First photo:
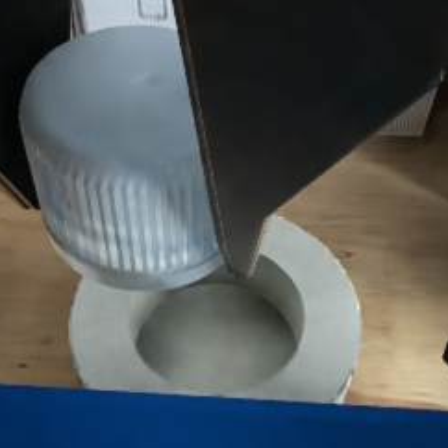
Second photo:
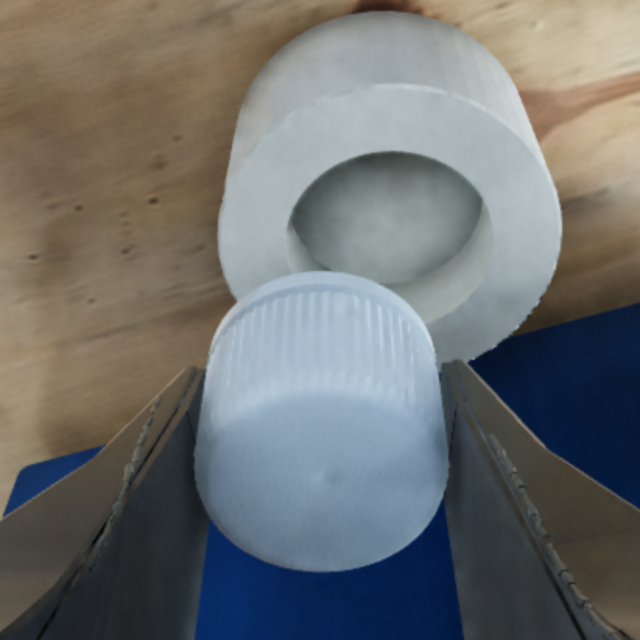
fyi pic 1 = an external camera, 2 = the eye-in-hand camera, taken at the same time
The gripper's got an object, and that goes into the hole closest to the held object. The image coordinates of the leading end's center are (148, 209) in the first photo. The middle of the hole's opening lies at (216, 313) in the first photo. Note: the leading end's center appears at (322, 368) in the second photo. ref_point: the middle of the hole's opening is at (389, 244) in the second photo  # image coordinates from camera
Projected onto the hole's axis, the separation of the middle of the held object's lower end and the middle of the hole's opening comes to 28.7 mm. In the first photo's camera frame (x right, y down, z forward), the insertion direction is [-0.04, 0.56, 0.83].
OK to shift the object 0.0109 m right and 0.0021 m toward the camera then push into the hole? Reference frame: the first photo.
Yes. It's already straight, so go ahead.
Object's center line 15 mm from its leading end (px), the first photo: (141, 139)
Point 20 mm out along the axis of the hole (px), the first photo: (217, 249)
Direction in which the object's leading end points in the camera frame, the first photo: [-0.05, 0.57, 0.82]
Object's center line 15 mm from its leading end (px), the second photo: (321, 438)
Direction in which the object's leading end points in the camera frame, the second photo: [0.01, -0.45, 0.89]
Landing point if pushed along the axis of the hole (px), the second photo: (323, 260)
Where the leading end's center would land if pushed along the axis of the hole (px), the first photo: (159, 307)
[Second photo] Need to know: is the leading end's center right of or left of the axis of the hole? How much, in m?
0.0108 m left
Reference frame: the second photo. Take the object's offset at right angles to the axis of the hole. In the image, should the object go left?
No
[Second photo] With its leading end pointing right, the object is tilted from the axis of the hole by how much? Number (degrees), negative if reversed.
0
